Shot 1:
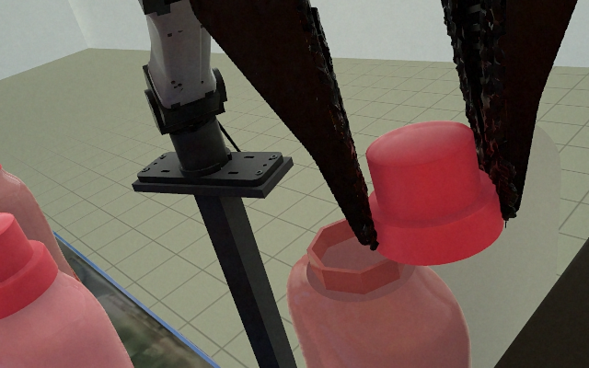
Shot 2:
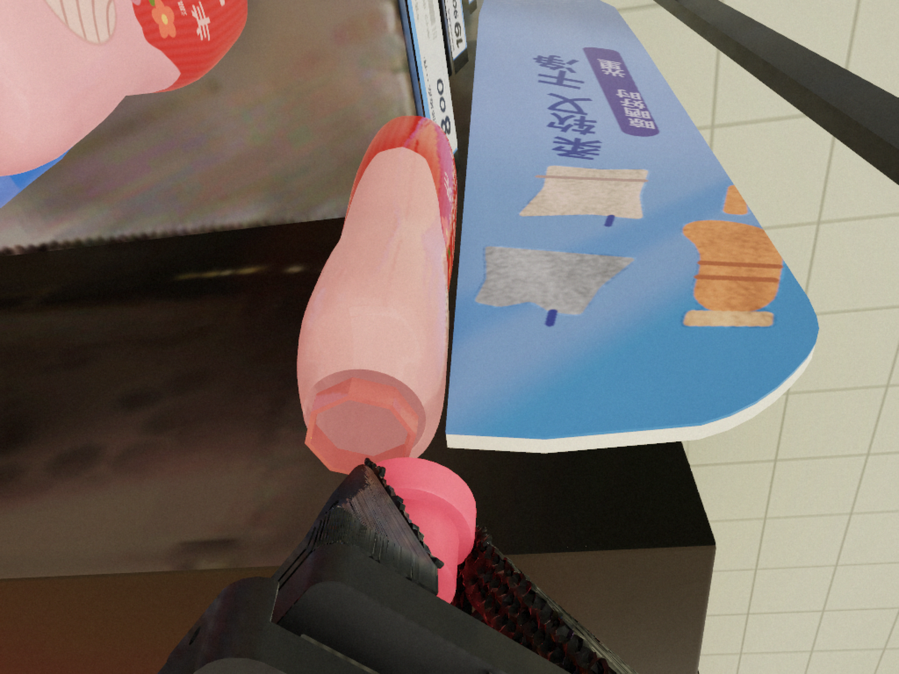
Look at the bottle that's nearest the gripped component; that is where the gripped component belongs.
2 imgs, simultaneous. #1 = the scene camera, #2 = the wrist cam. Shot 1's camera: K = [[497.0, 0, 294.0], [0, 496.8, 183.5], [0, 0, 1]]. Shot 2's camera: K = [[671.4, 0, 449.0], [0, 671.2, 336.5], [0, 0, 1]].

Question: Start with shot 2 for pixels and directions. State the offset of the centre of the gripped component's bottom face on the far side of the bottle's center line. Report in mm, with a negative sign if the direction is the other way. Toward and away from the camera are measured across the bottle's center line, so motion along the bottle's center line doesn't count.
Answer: 17.1
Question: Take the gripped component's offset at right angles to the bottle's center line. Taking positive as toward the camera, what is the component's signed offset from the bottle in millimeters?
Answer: -17.1 mm
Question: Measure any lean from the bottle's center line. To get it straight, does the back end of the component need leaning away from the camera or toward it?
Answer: Away from the camera
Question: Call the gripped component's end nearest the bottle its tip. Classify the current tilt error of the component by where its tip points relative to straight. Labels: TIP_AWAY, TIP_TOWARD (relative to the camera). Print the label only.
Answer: TIP_AWAY
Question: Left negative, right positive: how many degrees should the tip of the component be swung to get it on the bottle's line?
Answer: -1.6°
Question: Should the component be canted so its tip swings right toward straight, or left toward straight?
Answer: Left
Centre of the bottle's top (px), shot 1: [355, 241]
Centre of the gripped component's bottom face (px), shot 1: [434, 226]
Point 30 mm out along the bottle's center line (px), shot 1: [337, 155]
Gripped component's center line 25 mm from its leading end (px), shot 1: [418, 146]
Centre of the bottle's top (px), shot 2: [359, 440]
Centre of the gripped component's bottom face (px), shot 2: [411, 508]
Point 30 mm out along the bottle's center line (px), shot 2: [339, 529]
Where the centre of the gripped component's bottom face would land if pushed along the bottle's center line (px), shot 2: [412, 492]
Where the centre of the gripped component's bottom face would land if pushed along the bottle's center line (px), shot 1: [436, 242]
